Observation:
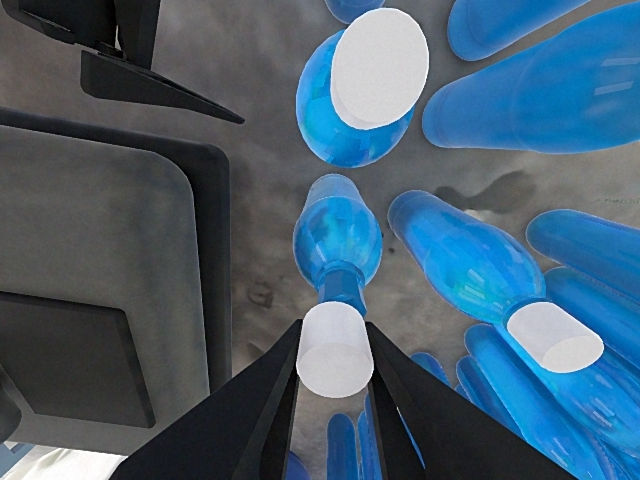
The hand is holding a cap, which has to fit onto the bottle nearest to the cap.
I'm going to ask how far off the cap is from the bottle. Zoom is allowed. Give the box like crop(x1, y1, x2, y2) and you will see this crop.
crop(260, 280, 390, 410)
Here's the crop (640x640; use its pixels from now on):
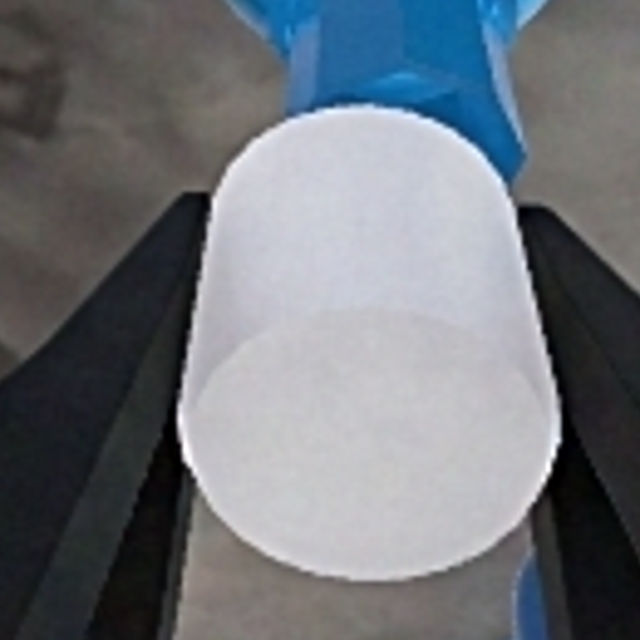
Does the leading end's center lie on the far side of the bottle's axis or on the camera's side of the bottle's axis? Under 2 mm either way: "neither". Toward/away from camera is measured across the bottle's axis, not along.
far side
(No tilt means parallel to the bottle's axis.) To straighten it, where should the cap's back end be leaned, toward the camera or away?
It should be leaned away from the camera.
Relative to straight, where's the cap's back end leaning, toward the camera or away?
It's leaning toward the camera.
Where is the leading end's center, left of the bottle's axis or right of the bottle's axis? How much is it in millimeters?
left, 4.9 mm
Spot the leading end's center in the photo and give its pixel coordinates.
(361, 237)
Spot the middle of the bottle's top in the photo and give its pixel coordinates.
(404, 158)
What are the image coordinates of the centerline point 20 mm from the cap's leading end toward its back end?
(366, 407)
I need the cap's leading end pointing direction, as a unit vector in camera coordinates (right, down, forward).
[0.04, -0.32, 0.95]
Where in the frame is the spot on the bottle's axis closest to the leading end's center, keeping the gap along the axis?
(409, 214)
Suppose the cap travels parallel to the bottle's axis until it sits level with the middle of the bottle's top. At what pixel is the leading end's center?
(359, 180)
